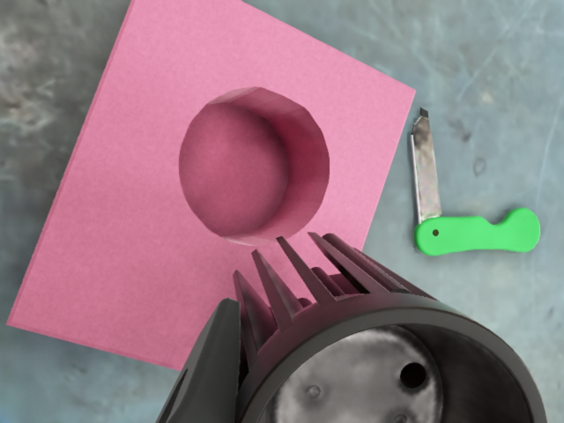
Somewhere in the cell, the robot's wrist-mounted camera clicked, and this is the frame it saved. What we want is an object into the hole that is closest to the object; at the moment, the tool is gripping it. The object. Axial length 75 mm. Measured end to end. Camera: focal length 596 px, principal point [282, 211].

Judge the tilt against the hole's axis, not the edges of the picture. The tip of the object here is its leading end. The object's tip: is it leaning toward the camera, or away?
away

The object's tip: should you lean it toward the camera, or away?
toward

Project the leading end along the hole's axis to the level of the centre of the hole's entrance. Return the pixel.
[276, 296]

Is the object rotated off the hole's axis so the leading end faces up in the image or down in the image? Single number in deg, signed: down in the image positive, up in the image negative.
-9

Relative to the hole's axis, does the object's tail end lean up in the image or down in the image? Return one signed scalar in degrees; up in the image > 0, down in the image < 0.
-9

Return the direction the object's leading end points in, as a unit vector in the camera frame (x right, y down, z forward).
[-0.15, -0.15, 0.98]

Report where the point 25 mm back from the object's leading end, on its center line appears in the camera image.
[321, 343]

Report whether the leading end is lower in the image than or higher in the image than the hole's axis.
lower

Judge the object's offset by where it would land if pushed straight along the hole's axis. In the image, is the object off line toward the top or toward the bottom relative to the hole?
Toward the bottom

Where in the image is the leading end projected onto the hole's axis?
[281, 164]

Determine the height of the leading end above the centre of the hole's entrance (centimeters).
2.0

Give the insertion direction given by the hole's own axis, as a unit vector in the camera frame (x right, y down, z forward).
[-0.35, -0.04, 0.94]

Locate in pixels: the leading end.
[301, 309]

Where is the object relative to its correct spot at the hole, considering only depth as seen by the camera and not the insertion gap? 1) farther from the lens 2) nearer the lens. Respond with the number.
1

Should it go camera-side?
Yes.

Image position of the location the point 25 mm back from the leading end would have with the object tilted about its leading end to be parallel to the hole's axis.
[343, 330]

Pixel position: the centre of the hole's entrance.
[257, 166]
